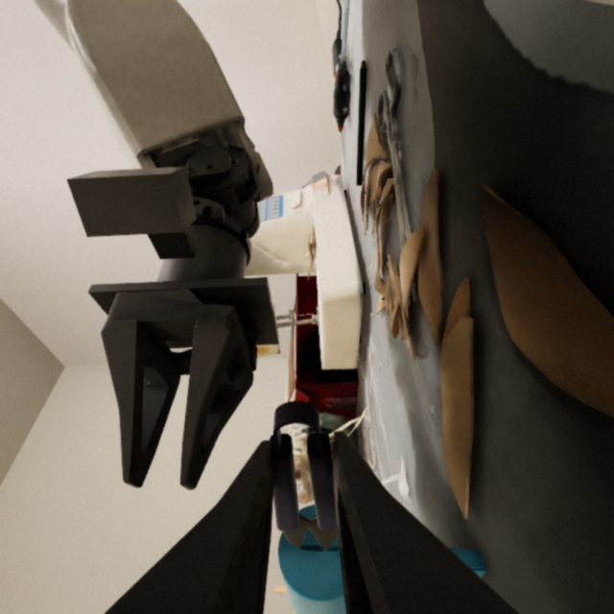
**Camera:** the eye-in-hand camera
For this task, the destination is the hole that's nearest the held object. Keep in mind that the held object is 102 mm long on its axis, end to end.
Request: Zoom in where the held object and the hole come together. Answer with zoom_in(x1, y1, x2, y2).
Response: zoom_in(250, 430, 410, 590)
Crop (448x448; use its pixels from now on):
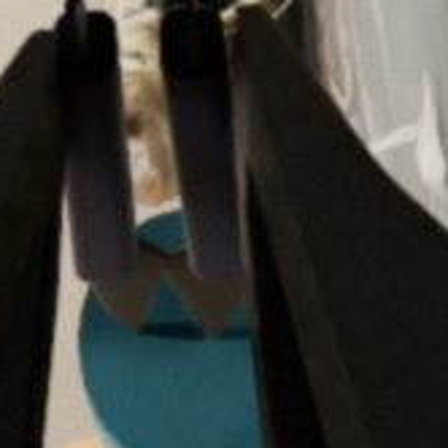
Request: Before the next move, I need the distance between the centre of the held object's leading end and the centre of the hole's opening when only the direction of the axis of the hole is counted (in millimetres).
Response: 14.4 mm
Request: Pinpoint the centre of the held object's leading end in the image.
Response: (173, 336)
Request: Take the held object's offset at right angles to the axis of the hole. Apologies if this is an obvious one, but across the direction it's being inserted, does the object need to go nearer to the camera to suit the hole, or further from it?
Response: further
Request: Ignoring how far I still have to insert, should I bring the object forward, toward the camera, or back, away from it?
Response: I should bring it back.
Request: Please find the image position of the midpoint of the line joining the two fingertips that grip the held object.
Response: (148, 61)
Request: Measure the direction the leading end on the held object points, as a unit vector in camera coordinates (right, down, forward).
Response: [0.05, 0.78, 0.62]
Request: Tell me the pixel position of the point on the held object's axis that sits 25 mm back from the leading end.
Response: (166, 274)
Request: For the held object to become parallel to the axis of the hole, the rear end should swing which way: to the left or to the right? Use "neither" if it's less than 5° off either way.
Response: neither
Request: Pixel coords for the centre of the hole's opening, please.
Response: (196, 330)
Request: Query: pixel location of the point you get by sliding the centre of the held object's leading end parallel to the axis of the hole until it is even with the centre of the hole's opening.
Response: (177, 368)
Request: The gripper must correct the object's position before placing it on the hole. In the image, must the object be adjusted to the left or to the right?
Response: To the right
